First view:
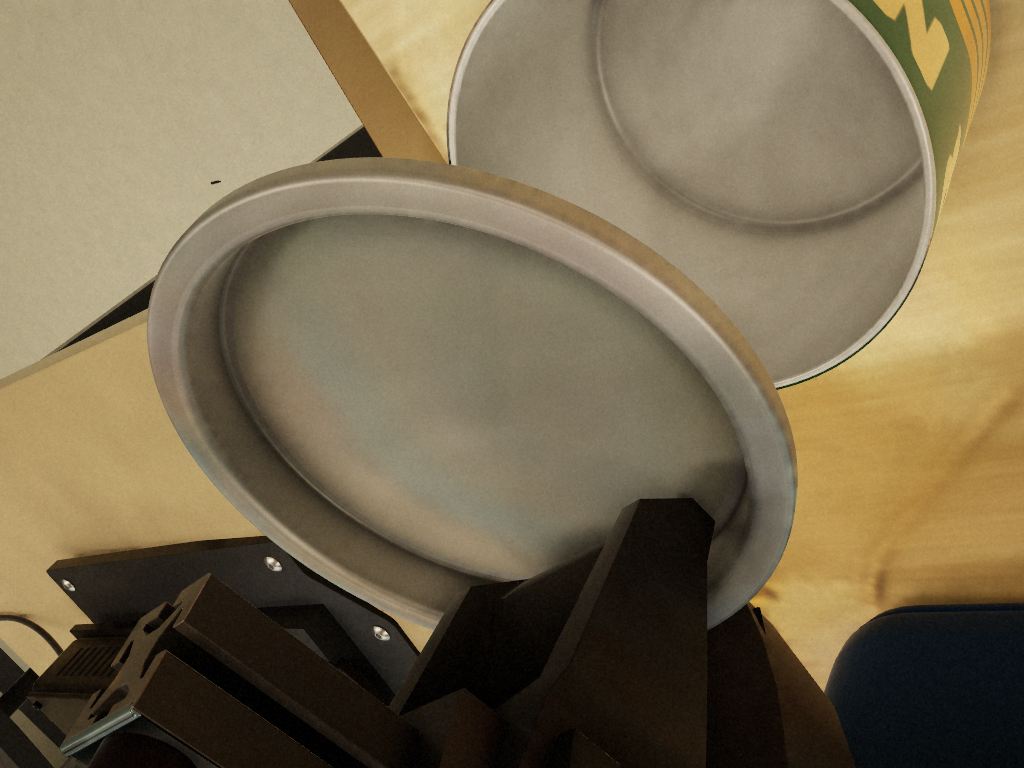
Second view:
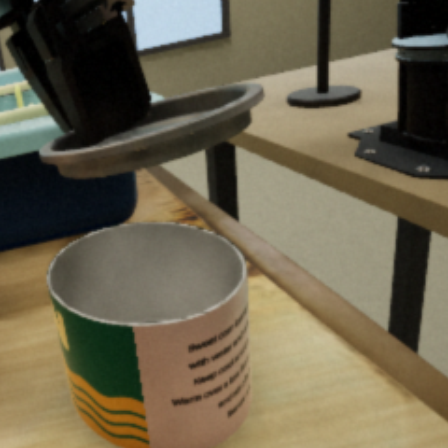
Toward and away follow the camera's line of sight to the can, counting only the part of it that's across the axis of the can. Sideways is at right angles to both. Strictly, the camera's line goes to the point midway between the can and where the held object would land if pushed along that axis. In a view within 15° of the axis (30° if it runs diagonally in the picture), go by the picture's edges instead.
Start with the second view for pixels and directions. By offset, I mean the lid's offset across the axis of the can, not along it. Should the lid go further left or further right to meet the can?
left
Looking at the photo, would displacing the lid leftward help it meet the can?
Yes
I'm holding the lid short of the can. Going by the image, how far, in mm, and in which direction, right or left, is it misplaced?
7 mm, right
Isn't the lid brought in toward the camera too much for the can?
No
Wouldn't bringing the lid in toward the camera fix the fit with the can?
Yes
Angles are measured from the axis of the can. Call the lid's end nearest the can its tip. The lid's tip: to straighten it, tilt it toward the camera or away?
Away, by 6°.
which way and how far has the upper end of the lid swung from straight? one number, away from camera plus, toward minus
+6°
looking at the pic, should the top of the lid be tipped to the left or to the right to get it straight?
right
